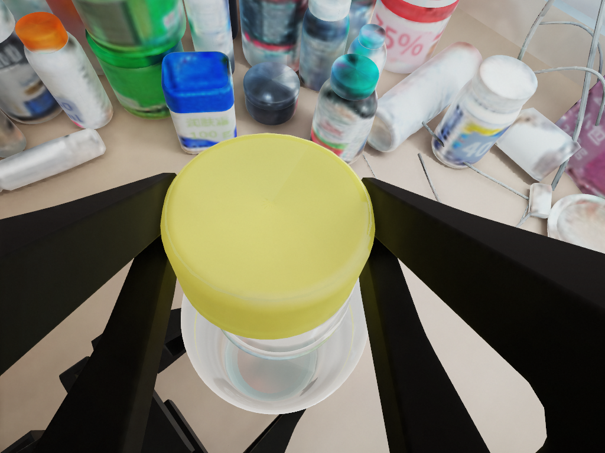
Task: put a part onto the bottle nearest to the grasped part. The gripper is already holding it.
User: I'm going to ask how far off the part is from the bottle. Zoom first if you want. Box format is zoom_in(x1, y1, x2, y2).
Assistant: zoom_in(130, 140, 420, 430)
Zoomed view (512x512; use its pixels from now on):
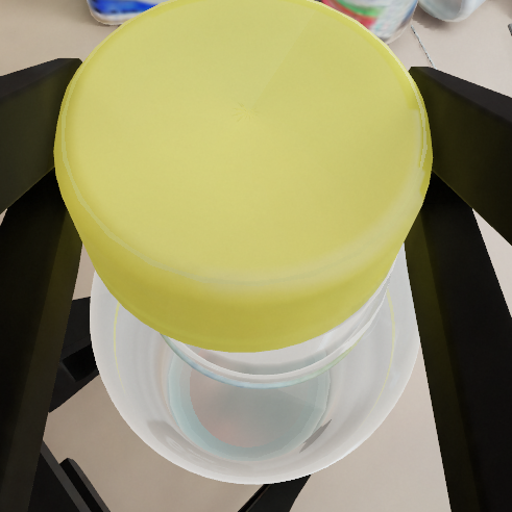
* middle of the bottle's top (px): (271, 207)
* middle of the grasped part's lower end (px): (246, 195)
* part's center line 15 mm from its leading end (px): (248, 130)
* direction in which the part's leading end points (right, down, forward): [-0.09, 0.55, 0.83]
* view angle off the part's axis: 29 deg
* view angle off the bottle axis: 20 deg
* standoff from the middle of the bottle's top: 4.4 mm
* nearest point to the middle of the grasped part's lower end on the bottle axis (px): (272, 196)
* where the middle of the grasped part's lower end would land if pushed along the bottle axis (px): (246, 207)
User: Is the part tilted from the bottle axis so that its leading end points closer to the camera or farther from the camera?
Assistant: closer
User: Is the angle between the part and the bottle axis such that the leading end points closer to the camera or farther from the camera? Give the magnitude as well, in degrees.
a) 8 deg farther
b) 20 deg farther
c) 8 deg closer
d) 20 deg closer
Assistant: c
